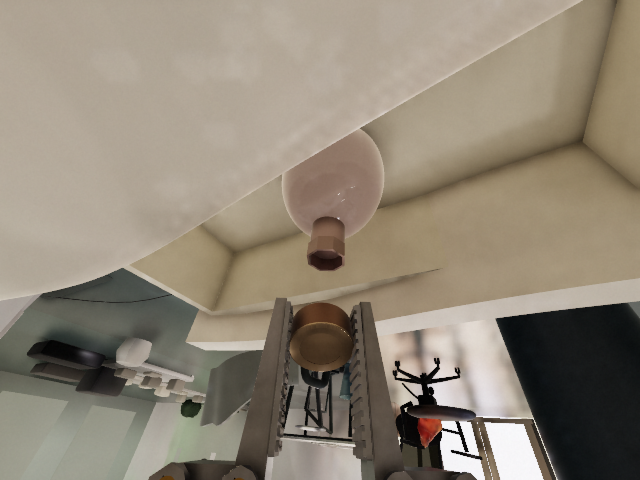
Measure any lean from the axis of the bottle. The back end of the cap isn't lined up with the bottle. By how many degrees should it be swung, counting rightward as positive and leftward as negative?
-4°
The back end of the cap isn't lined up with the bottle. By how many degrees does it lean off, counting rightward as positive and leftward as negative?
+4°
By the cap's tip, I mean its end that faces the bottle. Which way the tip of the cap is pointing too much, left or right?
It points too much to the left.
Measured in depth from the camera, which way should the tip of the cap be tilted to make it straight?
Toward the camera
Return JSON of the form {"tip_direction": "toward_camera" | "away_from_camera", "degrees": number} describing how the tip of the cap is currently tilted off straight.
{"tip_direction": "away_from_camera", "degrees": 26}
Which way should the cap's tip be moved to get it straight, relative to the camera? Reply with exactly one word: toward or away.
toward
